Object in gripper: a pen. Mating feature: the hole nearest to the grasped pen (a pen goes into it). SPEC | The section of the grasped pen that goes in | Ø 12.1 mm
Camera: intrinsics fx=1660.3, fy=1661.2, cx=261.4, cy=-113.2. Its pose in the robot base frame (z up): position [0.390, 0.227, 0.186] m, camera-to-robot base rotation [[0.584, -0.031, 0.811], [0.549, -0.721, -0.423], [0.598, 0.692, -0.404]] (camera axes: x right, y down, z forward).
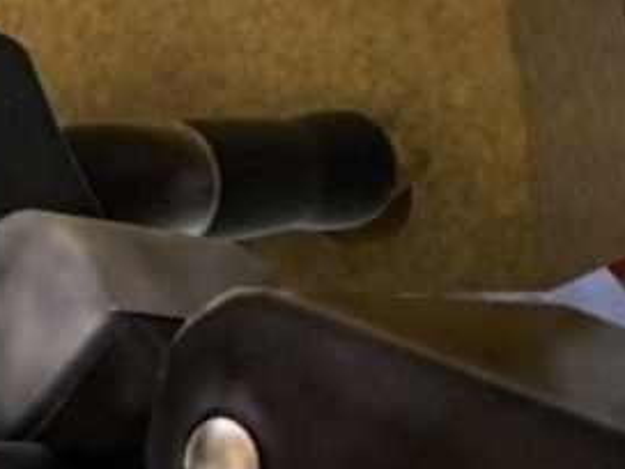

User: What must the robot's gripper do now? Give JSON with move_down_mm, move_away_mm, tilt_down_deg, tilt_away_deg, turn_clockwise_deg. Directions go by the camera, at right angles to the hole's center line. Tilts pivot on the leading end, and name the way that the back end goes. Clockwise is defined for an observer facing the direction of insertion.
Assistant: {"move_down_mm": 1.5, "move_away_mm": 9.8, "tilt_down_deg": 4, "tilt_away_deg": -1, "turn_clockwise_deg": 0}
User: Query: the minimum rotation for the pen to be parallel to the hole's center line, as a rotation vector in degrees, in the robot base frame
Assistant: [0, 4, 1]
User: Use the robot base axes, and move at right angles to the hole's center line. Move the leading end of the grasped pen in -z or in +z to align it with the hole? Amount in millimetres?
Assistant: -z, 3.5 mm
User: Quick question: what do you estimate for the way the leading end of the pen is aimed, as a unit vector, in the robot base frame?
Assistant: [0.99, -0.10, 0.07]
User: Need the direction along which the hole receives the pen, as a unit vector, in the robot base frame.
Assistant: [1.00, -0.09, 0.00]
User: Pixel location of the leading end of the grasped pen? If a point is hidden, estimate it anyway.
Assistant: (419, 160)
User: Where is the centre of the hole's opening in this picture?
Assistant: (357, 188)
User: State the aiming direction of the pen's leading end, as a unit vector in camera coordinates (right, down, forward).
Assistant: [0.56, 0.09, 0.82]
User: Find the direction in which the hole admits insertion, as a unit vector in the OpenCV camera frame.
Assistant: [0.53, 0.04, 0.85]
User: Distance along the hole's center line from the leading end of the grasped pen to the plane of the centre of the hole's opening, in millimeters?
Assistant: 2.1 mm
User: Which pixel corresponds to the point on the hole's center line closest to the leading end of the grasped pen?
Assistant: (348, 191)
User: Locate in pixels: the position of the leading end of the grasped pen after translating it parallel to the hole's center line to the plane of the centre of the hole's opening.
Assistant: (427, 159)
